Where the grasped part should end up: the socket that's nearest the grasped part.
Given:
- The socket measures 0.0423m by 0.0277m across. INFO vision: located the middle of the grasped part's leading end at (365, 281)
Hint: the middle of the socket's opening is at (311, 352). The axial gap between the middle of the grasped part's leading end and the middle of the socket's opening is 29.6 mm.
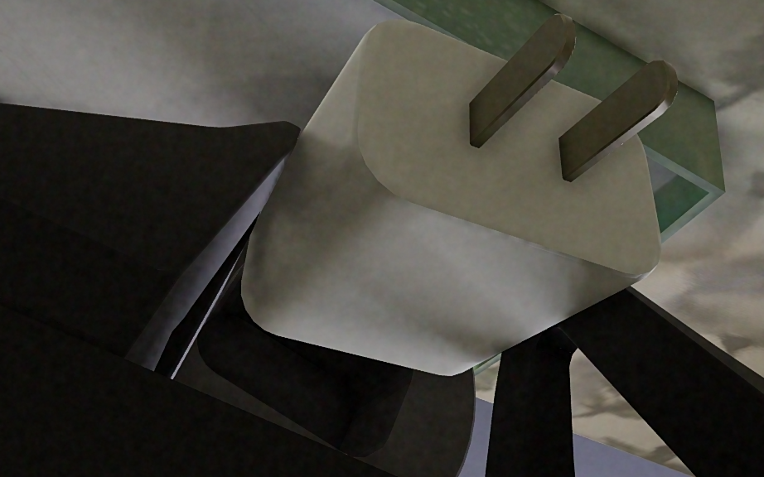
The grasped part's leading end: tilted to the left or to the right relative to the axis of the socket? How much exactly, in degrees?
Left, 1°
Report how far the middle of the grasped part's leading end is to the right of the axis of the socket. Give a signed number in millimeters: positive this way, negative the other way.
-2
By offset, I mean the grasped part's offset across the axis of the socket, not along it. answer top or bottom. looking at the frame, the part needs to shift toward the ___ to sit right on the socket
bottom
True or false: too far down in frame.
False
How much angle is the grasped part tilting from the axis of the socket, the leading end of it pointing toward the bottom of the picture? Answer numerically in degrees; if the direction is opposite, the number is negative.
-2
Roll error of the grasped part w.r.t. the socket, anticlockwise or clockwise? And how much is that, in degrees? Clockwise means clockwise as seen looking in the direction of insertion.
Anticlockwise, 21°
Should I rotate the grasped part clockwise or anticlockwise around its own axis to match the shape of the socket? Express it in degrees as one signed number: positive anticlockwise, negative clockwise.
-21
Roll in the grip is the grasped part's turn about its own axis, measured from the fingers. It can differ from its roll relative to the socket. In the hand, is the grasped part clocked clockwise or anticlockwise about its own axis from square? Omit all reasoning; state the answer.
Anticlockwise
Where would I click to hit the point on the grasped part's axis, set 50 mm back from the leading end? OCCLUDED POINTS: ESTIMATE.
(563, 104)
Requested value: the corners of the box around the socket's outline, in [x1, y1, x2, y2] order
[198, 258, 411, 457]
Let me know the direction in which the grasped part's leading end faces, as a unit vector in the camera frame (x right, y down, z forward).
[-0.42, 0.46, 0.79]
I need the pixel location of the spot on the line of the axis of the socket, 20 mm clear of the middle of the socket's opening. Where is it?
(351, 313)
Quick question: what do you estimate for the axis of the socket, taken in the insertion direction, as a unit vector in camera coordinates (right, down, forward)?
[-0.40, 0.50, 0.77]
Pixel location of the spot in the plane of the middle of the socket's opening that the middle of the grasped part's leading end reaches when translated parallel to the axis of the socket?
(303, 344)
